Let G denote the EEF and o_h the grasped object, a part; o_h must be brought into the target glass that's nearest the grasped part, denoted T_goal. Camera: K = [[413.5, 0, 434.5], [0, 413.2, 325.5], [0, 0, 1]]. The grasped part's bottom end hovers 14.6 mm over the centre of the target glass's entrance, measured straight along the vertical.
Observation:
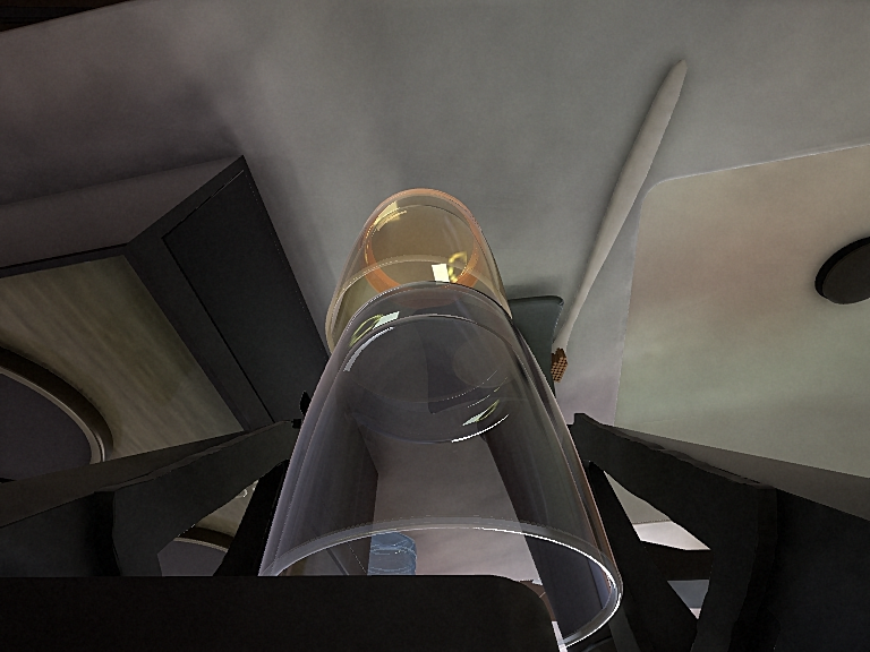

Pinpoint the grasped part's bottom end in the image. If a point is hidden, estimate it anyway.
(431, 355)
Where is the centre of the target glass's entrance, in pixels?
(419, 339)
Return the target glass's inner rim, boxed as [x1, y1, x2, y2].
[330, 262, 507, 399]
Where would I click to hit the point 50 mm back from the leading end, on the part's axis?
(435, 484)
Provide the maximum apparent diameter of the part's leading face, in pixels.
178 px
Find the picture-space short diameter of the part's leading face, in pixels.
137 px
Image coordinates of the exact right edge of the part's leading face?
(518, 355)
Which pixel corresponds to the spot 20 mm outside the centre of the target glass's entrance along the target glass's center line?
(418, 376)
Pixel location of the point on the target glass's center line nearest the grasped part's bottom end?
(419, 365)
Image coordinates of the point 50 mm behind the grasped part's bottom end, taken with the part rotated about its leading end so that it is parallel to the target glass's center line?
(431, 486)
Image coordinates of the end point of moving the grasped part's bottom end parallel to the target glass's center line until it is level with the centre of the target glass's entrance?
(430, 330)
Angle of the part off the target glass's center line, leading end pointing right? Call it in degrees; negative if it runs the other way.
-0.9
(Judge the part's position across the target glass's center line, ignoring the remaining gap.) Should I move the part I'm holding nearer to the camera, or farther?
I should move it farther.
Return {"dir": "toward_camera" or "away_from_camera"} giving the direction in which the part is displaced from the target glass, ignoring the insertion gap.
{"dir": "toward_camera"}
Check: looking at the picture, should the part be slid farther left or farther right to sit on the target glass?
Farther left
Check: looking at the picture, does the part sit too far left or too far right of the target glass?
Too far right
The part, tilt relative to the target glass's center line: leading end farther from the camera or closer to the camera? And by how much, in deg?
farther, 1.0°
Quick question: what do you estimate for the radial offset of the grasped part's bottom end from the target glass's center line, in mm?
6.2 mm
